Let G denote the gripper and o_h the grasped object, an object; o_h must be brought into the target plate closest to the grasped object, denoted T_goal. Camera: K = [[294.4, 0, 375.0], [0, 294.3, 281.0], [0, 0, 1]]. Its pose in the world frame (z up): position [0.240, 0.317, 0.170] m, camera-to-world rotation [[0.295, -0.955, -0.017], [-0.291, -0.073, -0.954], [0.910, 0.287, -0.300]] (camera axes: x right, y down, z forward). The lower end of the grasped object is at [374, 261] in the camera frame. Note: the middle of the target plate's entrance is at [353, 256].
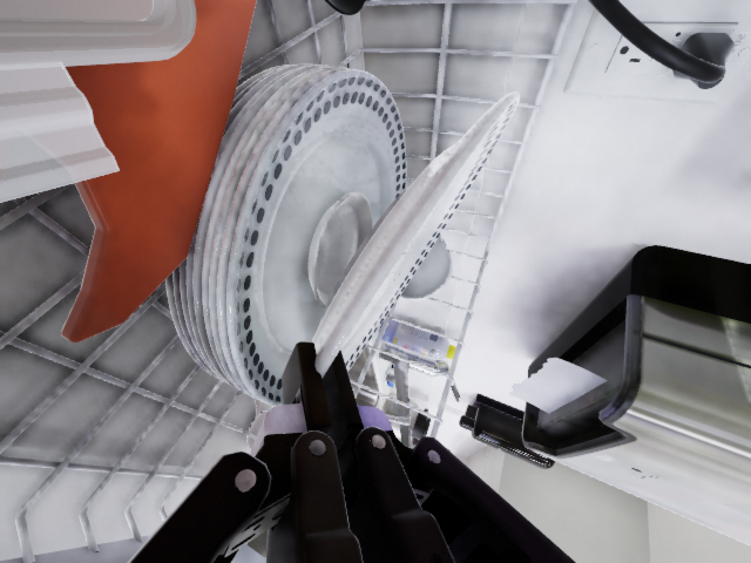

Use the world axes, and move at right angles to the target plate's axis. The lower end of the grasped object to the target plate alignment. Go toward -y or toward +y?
-y
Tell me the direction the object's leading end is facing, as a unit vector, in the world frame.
[0.28, 0.16, -0.95]
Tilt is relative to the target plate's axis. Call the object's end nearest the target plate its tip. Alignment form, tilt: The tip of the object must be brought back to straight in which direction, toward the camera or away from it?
The tip must be brought back 9° away from the camera.
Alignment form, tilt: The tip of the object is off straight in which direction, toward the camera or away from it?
The tip is off straight by 9° toward the camera.
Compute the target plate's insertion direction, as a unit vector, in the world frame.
[0.00, 0.00, -1.00]
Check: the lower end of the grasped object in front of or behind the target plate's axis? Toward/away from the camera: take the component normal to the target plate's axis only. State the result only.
in front
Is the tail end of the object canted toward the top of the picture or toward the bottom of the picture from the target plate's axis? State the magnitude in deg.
17° down
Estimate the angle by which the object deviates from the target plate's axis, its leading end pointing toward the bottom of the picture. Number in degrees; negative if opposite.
-17
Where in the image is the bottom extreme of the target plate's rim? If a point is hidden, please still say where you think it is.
[313, 393]
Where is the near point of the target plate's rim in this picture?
[247, 225]
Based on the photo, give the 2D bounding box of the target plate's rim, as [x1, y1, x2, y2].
[236, 79, 405, 402]
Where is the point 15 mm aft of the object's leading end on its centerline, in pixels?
[390, 272]
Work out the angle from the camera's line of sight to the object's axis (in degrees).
81
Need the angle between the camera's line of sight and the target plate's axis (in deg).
67
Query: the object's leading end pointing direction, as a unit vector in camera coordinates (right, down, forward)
[-0.82, -0.55, 0.12]
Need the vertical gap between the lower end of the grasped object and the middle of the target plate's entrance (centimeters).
2.85
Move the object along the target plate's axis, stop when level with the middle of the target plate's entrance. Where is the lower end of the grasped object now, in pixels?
[342, 252]
